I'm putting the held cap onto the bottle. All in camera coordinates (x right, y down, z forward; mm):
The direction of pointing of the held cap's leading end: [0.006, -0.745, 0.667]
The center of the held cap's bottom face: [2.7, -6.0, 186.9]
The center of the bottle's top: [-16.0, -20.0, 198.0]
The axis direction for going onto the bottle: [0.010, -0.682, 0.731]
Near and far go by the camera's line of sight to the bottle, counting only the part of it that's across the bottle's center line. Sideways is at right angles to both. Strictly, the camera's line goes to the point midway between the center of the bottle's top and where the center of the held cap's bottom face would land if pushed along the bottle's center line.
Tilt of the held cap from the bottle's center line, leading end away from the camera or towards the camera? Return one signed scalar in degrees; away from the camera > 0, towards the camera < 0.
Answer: -5
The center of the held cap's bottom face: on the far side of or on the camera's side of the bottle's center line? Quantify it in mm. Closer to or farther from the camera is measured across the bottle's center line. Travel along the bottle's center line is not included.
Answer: 1.4 mm to the far side
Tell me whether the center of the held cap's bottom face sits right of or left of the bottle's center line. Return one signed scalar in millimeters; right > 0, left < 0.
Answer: 19.0
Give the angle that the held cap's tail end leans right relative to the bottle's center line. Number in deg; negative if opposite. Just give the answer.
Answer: 1
